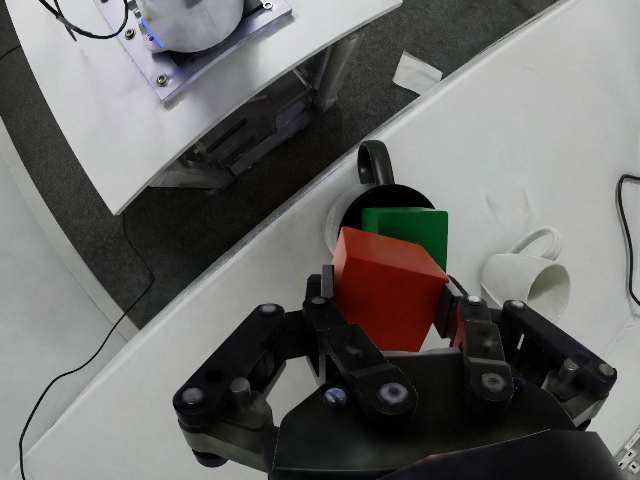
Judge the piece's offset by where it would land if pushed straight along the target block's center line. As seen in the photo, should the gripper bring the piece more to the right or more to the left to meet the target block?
It should bring it more to the right.
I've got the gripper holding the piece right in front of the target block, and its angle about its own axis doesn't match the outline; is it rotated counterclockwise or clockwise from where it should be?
It's rotated 15° clockwise from where it should be.
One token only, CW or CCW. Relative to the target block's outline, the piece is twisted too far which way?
CW
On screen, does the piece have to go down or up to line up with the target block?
Up
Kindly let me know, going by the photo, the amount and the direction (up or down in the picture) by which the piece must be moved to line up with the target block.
Up, 11.4 mm
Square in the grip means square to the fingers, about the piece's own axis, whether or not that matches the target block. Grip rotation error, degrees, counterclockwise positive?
-13°
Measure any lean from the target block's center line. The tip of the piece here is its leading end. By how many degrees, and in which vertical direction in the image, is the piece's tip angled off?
9° up
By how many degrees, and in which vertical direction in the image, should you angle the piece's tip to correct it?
9° down
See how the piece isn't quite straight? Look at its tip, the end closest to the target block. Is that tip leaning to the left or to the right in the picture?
Right
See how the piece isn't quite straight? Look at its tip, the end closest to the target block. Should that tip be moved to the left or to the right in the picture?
Left
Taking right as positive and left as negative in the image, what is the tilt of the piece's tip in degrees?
7°
